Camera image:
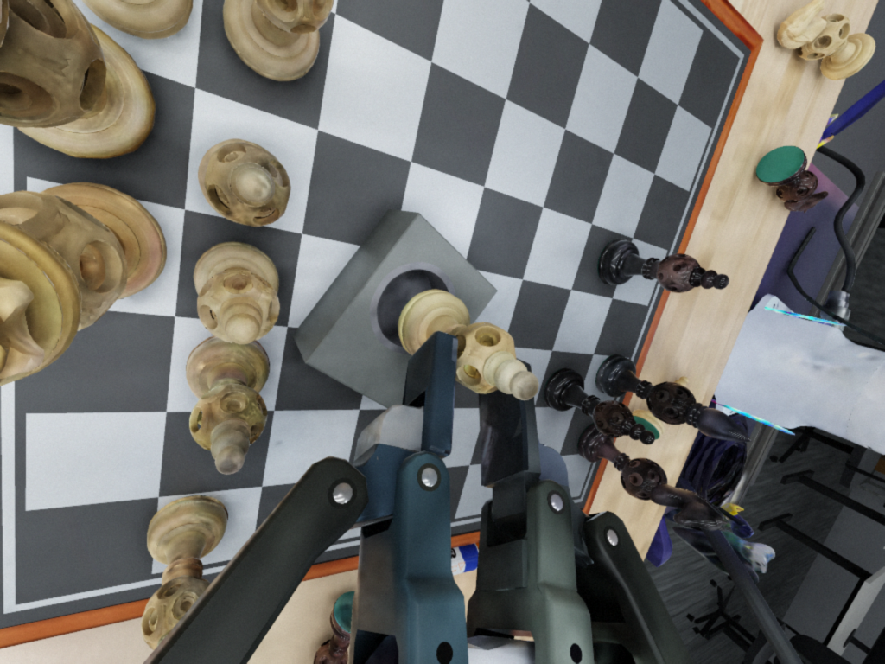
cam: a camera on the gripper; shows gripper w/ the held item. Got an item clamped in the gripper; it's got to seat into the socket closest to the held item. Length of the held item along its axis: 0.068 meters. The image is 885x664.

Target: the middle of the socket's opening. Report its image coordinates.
(415, 309)
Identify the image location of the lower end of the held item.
(430, 323)
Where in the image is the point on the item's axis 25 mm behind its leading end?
(458, 341)
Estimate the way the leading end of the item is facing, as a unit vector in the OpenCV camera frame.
[-0.42, -0.27, 0.87]
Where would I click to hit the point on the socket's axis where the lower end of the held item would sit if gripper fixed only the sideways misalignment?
(417, 311)
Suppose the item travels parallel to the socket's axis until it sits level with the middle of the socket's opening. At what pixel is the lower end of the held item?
(427, 322)
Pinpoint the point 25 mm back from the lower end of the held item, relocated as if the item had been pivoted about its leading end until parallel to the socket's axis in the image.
(461, 344)
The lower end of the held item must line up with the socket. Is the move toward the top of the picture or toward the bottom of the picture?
Up
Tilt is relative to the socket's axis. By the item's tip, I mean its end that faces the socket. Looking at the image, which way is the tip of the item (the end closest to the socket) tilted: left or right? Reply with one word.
right
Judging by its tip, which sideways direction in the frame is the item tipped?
Right
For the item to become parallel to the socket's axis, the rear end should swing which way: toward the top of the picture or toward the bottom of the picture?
Down
